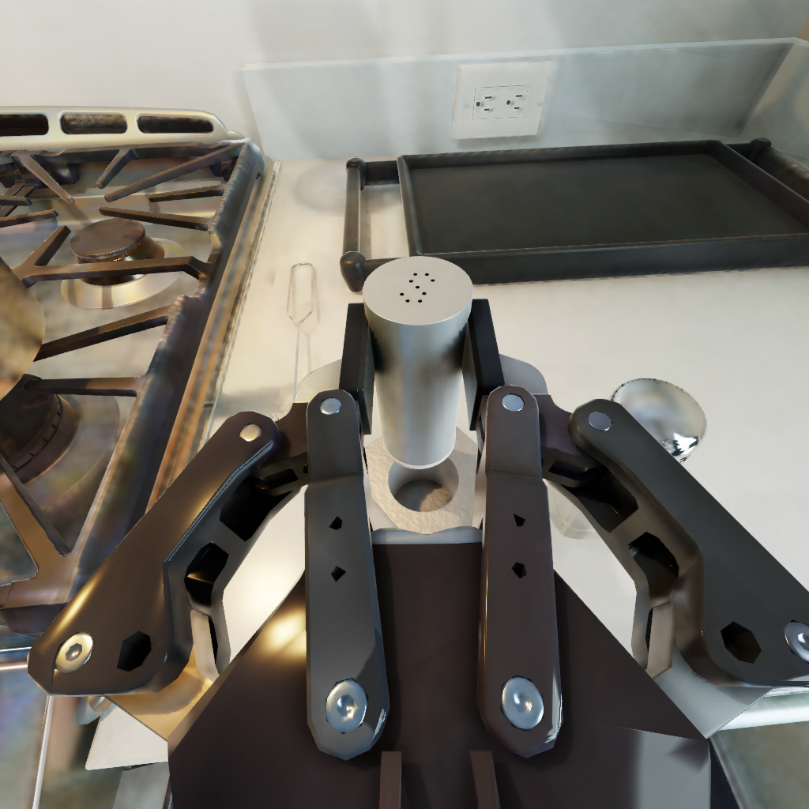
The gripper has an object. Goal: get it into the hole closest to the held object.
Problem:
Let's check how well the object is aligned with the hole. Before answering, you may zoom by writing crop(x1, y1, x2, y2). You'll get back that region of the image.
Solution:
crop(200, 230, 570, 600)
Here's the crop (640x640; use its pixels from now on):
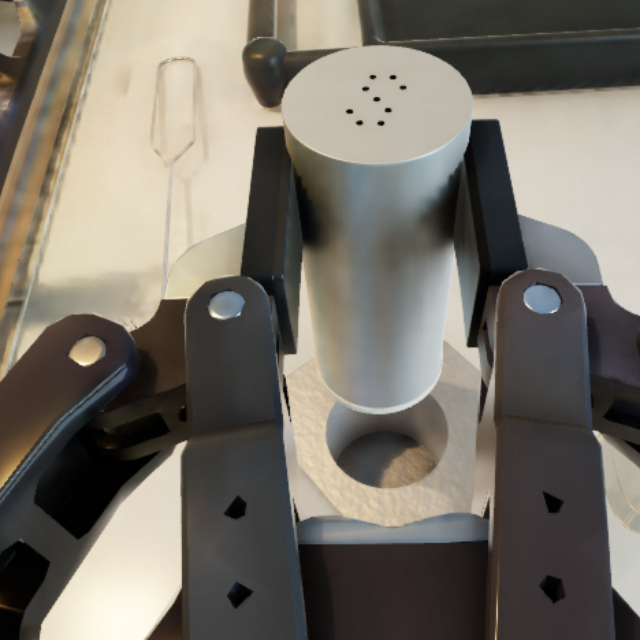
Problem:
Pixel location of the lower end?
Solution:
(378, 357)
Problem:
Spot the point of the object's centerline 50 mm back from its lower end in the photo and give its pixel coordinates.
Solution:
(378, 224)
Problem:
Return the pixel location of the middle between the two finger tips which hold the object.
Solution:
(376, 156)
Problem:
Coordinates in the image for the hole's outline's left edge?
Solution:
(325, 428)
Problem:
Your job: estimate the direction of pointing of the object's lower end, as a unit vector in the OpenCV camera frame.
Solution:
[0.03, 0.60, 0.80]
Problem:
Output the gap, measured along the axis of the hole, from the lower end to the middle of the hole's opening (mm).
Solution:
30.8 mm
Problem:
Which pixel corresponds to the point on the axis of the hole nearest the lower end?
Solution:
(388, 374)
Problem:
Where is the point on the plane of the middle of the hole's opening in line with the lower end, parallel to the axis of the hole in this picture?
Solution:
(378, 414)
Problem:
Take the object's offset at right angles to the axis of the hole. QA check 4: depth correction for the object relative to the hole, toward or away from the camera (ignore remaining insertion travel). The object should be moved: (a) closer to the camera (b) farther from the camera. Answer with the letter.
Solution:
a
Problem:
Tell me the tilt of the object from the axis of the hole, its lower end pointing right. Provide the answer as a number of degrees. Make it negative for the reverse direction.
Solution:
1
